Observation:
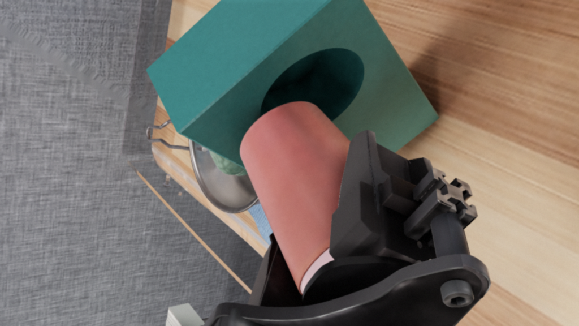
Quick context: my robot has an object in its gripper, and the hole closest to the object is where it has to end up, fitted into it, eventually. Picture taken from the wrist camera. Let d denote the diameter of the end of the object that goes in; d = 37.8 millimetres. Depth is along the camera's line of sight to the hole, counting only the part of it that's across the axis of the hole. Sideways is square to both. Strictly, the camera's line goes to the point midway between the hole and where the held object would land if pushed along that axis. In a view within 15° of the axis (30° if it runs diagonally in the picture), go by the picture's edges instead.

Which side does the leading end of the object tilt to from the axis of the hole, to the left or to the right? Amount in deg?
1° left
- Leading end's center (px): (281, 135)
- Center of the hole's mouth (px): (313, 95)
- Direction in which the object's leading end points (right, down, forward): [-0.46, -0.71, 0.53]
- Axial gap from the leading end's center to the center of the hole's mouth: 9.6 mm
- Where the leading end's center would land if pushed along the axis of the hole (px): (269, 116)
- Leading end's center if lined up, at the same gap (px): (326, 113)
